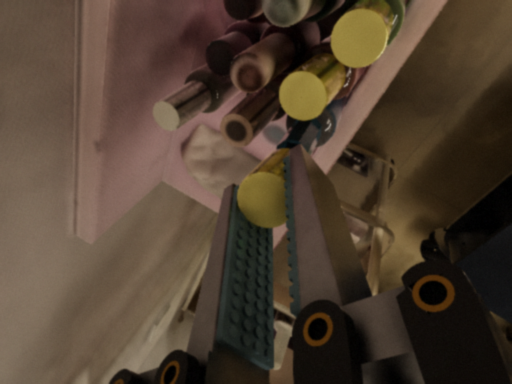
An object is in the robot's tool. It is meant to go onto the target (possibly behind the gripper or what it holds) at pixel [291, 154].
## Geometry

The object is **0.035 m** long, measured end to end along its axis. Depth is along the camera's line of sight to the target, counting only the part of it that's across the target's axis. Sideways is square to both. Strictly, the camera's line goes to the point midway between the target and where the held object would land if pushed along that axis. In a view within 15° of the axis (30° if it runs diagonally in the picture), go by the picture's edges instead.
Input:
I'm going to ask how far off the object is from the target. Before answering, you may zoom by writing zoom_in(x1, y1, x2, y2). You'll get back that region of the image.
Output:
zoom_in(200, 130, 350, 280)
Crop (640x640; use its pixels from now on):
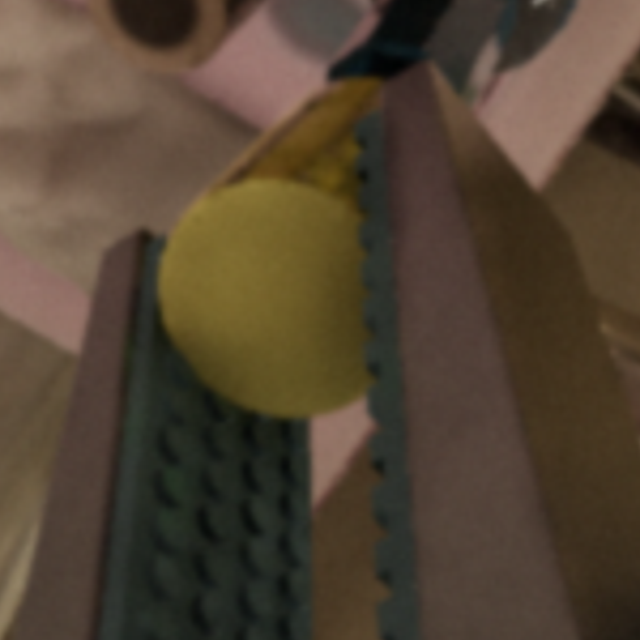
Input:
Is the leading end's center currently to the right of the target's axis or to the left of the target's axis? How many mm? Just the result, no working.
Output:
right, 1.7 mm
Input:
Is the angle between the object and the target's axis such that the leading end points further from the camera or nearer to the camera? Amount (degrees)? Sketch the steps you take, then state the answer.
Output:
Leading end at (367, 178)
30 mm back along its center line: (294, 281)
If it were straight, that would be at (266, 351)
The difference has a component of 67.5 px nearer to the camera
At about 9.08 px/mm, that's 67.5 / 9.08 = 7.4 mm
Its back end leans asin(7.4 / 30) = 14° that way, so its leading end points further from the camera
Answer: further, 14°
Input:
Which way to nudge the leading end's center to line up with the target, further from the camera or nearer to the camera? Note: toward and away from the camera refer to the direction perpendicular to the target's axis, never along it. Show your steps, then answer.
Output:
Leading end at (367, 178), target at (391, 106)
Gap along the axis ≈ 17.2 mm
Pushed straight on, it lands at (412, 102)
Its miss has a component of 14.1 px nearer to the camera
Scale that way ≈ 7.84 px/mm
Offset = 14.1 / 7.84 = 1.8 mm
Answer: further
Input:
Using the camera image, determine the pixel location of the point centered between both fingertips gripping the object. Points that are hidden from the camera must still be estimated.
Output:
(335, 269)
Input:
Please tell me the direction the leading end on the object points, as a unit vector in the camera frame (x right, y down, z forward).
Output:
[0.28, -0.33, 0.90]
